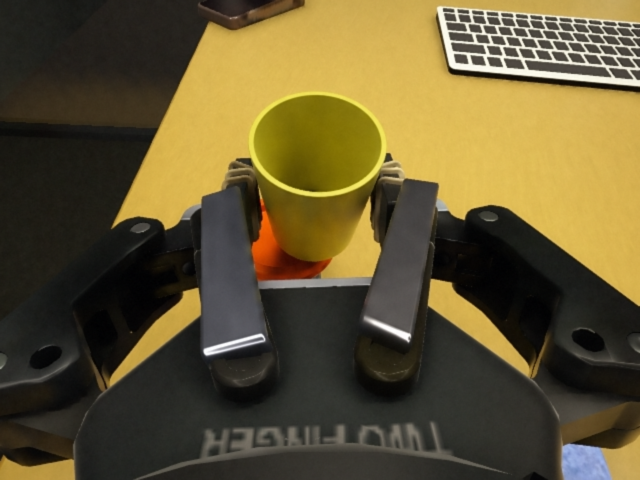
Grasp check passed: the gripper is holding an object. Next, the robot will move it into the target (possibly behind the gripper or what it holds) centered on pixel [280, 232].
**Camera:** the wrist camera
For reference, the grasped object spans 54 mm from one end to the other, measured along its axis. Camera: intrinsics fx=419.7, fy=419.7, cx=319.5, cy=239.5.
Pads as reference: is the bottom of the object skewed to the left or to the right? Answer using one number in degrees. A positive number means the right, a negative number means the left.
-3

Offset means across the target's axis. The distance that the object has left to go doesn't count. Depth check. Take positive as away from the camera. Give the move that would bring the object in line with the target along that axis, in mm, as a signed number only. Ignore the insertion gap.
+3

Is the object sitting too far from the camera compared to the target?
No

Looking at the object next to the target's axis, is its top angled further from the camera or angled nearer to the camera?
Nearer

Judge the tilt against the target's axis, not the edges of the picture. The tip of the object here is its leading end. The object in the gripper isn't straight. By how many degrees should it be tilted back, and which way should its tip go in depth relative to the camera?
13°, tip toward the camera

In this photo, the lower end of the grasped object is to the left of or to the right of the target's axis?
Right

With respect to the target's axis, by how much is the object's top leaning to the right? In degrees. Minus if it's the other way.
-1
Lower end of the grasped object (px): [313, 225]
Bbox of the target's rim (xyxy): [236, 202, 323, 265]
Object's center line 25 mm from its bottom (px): [315, 191]
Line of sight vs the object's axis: 31°
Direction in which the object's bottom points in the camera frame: [-0.04, 0.49, 0.87]
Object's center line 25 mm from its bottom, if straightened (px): [315, 180]
